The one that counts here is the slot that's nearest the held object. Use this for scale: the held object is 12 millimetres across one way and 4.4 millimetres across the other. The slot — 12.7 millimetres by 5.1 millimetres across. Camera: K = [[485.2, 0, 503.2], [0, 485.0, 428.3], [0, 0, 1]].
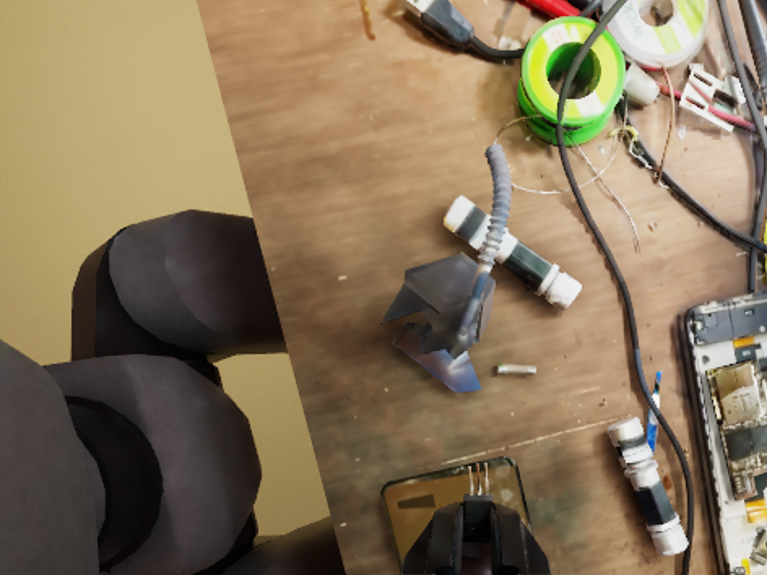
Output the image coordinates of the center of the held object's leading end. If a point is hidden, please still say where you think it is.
(475, 533)

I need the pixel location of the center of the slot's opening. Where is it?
(475, 538)

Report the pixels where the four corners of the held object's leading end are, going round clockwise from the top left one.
(460, 529), (489, 529), (490, 537), (459, 536)

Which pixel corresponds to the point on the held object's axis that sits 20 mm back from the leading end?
(476, 490)

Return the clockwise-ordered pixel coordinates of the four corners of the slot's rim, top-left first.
(459, 534), (491, 534), (491, 542), (458, 542)

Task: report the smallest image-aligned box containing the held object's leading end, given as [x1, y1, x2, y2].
[459, 529, 490, 537]

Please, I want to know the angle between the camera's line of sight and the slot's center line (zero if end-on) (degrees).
53.4

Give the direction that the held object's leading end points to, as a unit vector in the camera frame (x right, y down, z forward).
[-0.06, 0.89, 0.45]

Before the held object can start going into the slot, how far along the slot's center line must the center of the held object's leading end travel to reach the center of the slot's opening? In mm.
1.2 mm

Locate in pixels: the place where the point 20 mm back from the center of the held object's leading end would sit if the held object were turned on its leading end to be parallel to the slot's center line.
(475, 489)

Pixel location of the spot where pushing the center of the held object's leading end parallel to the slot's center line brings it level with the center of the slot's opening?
(475, 535)

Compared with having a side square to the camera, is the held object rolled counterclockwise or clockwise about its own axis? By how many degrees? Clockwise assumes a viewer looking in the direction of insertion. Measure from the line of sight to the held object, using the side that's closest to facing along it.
1.0 degrees counterclockwise

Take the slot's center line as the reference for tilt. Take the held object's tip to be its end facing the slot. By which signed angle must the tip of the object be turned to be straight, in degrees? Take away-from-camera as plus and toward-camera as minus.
-3.3°

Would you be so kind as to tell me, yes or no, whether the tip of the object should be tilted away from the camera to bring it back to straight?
No

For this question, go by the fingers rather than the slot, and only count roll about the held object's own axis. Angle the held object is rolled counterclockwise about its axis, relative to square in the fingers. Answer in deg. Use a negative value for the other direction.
0.1
